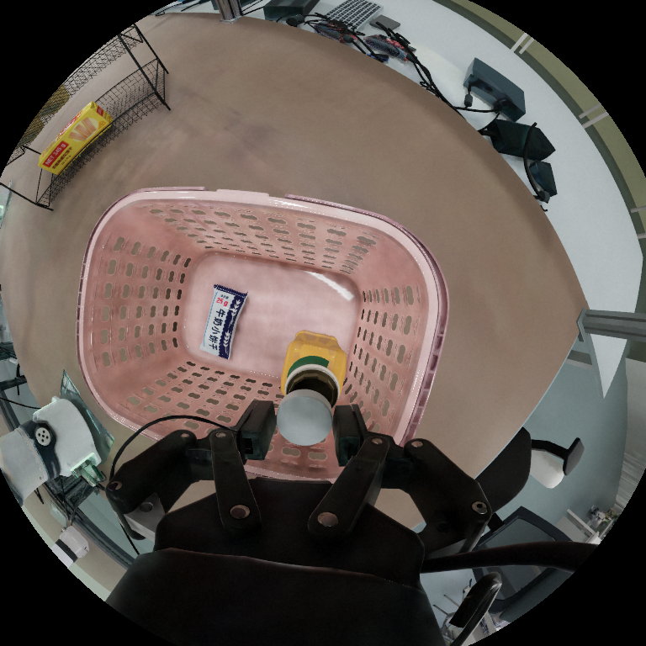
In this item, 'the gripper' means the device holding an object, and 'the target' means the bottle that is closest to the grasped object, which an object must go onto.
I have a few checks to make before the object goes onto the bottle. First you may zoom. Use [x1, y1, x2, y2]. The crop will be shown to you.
[250, 340, 360, 450]
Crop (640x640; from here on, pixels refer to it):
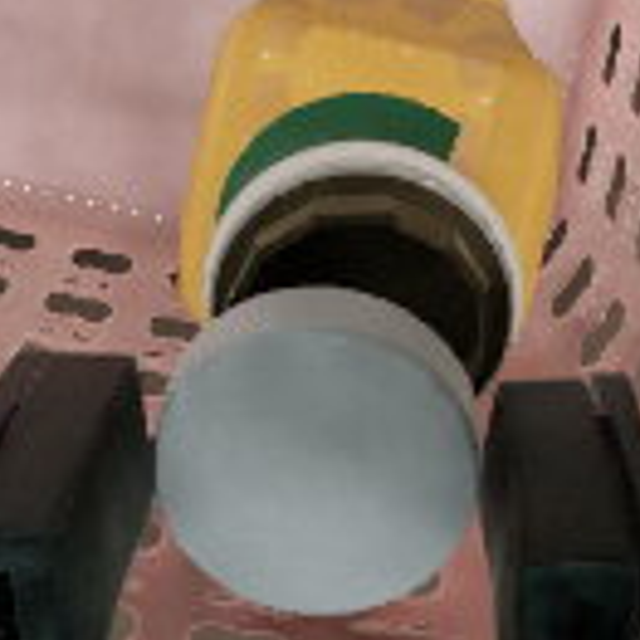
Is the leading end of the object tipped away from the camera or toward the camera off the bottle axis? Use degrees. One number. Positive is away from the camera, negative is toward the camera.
2
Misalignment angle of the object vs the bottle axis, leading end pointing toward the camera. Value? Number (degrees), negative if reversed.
-2
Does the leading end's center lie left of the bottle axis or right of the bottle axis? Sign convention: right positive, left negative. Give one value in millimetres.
-3.9
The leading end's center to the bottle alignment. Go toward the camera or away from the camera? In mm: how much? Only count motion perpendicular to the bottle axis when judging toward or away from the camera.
Toward, 11.9 mm
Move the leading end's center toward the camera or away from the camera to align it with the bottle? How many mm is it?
Toward, 11.9 mm
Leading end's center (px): [320, 434]
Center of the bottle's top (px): [360, 339]
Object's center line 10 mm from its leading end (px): [315, 469]
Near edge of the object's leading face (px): [331, 286]
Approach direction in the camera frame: [-0.02, -0.08, 1.00]
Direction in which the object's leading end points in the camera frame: [-0.02, -0.05, 1.00]
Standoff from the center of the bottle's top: 3.2 mm
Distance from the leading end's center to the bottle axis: 12.5 mm
